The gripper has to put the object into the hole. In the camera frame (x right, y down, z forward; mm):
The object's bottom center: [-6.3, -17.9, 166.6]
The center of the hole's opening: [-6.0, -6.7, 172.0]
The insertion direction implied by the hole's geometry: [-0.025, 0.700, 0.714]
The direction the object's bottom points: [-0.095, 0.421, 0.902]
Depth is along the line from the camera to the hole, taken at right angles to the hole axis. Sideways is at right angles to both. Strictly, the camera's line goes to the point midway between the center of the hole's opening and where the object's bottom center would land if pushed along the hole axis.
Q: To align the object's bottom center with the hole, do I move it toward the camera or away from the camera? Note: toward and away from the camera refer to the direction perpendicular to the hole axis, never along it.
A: Toward

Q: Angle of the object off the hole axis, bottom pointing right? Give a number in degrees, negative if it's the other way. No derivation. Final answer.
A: -4

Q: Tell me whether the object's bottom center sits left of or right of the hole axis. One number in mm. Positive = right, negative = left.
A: -0.5

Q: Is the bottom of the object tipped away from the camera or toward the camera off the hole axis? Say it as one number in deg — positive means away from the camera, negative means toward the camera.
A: 19
